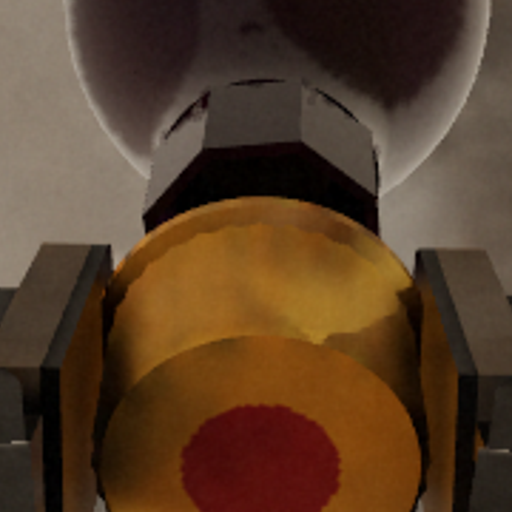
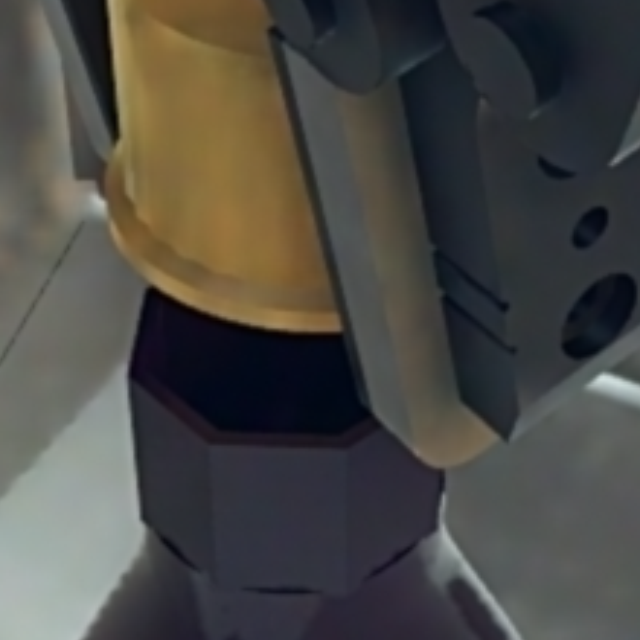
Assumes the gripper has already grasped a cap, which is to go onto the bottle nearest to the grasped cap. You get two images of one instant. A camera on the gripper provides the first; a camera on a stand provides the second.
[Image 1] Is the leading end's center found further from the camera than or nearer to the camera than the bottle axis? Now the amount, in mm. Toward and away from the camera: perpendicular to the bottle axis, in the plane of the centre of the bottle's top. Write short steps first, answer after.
Image 1: leading end at (261, 344), bottle at (264, 249)
Image 2: leading end at (326, 189), bottle at (289, 335)
Let g be the gap along the axis, d the offset away from image 1's camera, and s the offset to the right in image 1
s ≈ 0.2 mm
In image 1 it looks 9.4 mm out along the axis: 0.49 g + 0.87 d = 9.4
In image 2 it looks 10.9 mm out along the axis: 0.74 g + 0.35 d + 0.57 s = 10.9
Solving: g = 12.9 mm, d = 3.5 mm
=> further, 3.5 mm
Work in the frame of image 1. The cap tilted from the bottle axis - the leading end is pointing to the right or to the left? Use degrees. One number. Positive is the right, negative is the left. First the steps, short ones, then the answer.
Leading end at (261, 344)
10 mm back along its center line: (261, 403)
If it were straight, that would be at (258, 402)
The difference has a component of 2.7 px to the right
At about 10.75 px/mm, that's 2.7 / 10.75 = 0.3 mm
Its rear end leans asin(0.3 / 10) = 2° that way, so its leading end points to the left
=> -2
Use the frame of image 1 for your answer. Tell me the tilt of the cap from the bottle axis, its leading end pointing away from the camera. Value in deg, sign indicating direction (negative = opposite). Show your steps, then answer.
If it were straight, the cap would be seen about 33° from end-on
It's seen about 33° from end-on
Its rear end leans 33 - 33 = 0°
=> 0
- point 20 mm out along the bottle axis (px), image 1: (258, 353)
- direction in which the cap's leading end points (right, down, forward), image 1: [0.01, -0.45, 0.89]
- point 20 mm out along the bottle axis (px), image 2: (285, 127)
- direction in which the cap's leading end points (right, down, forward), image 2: [-0.01, 0.82, 0.57]
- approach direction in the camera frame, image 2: [-0.02, 0.80, 0.60]
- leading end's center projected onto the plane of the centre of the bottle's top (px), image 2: (327, 317)
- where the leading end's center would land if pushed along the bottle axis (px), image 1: (264, 279)
